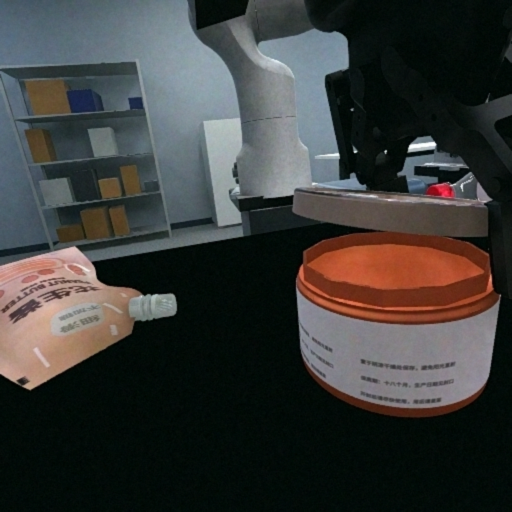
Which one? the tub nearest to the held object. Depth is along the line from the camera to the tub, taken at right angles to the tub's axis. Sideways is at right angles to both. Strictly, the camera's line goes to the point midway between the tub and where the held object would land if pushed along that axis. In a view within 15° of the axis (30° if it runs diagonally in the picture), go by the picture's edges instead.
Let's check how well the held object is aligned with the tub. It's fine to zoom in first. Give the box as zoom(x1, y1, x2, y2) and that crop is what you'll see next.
zoom(202, 60, 512, 370)
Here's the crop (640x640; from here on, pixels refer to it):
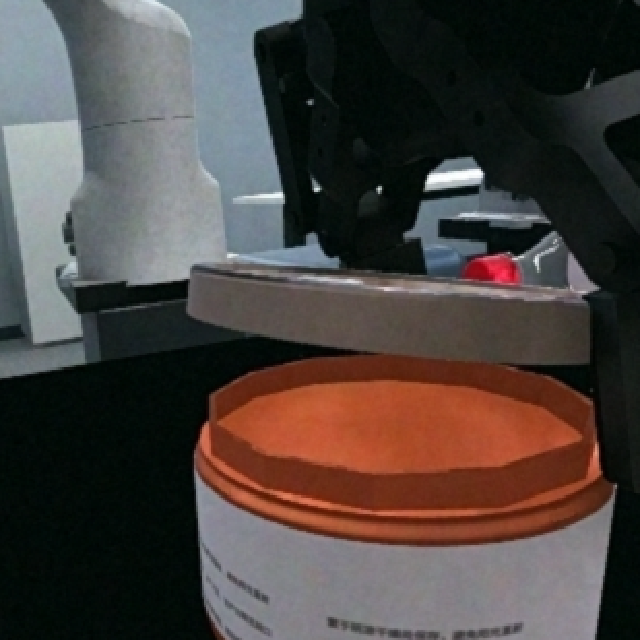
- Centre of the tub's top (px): [383, 399]
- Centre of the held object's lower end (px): [378, 326]
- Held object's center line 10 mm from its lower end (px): [386, 281]
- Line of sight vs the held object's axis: 84°
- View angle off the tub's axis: 71°
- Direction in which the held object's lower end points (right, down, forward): [-0.07, 0.97, 0.25]
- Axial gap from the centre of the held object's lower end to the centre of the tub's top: 15 mm
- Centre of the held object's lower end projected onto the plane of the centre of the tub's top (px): [377, 389]
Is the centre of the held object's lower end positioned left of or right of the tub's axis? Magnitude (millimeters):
Left, 1 mm
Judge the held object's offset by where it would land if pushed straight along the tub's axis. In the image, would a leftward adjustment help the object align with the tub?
No
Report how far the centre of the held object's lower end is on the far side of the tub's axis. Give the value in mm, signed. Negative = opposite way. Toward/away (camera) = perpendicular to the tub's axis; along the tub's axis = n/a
7
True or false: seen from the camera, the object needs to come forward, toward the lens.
True
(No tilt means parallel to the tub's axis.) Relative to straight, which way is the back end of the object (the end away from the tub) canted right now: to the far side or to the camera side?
Far side
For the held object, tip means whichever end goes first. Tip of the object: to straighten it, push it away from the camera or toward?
Away
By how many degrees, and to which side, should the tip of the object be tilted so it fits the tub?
8° to the right
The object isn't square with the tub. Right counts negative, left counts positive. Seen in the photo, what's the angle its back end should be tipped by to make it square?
8°
